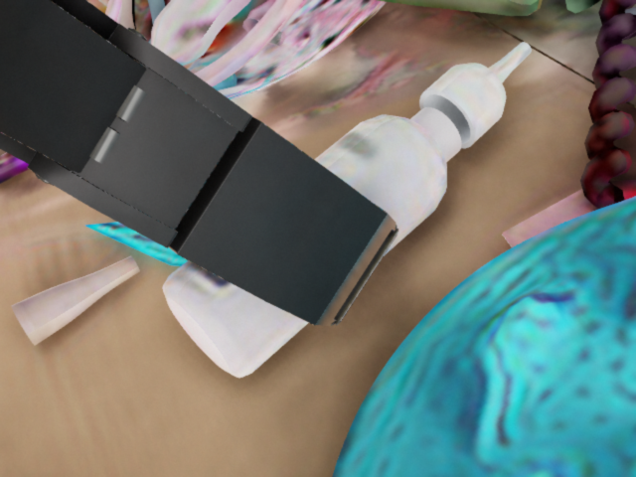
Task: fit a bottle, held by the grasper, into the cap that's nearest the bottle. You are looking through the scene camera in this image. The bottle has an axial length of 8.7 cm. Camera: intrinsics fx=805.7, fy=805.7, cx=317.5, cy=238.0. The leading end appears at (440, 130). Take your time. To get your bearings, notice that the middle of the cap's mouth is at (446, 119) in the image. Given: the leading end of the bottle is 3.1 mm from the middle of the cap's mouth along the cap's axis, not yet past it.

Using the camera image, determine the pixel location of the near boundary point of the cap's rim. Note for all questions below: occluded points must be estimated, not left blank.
(458, 108)

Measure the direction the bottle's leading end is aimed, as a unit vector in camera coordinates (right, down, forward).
[0.72, -0.61, 0.33]

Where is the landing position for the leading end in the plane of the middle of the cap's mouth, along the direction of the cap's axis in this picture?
(447, 124)

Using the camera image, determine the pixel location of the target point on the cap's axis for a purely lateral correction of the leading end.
(439, 126)

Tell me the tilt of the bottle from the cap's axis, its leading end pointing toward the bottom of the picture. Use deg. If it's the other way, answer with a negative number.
1.9

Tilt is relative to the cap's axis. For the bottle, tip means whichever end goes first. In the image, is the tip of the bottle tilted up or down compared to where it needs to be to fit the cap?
down

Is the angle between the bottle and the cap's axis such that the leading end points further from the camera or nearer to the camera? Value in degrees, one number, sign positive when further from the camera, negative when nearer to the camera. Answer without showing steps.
1.1

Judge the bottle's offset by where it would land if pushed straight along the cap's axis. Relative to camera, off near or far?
Far

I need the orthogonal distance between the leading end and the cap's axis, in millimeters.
1.6 mm
